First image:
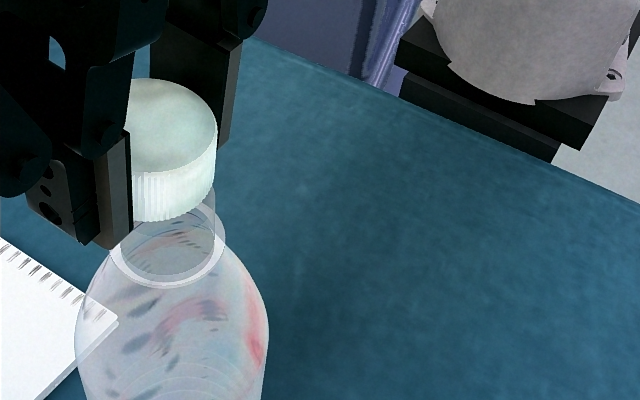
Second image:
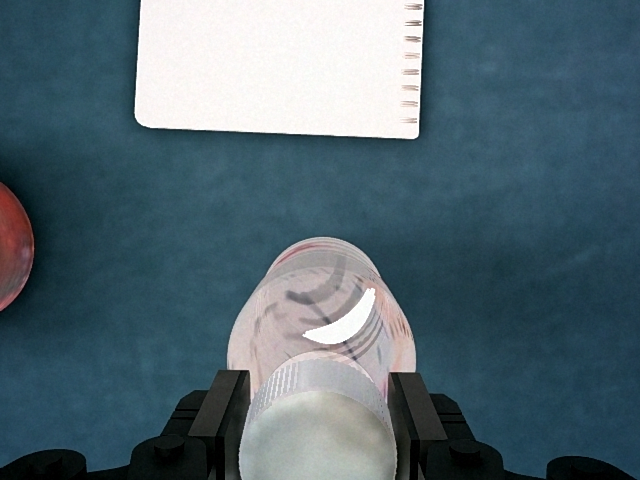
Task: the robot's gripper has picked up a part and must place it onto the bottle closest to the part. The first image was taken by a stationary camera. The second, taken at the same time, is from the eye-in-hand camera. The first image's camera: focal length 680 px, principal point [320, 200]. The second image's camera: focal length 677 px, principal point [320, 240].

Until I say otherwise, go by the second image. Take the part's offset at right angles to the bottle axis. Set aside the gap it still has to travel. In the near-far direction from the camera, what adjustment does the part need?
Move it farther from the camera.
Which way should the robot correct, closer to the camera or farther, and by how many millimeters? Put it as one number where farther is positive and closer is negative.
+4.5 mm
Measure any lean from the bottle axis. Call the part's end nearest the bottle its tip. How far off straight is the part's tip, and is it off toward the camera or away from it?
4°, toward the camera
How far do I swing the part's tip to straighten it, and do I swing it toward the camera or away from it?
4°, away from the camera
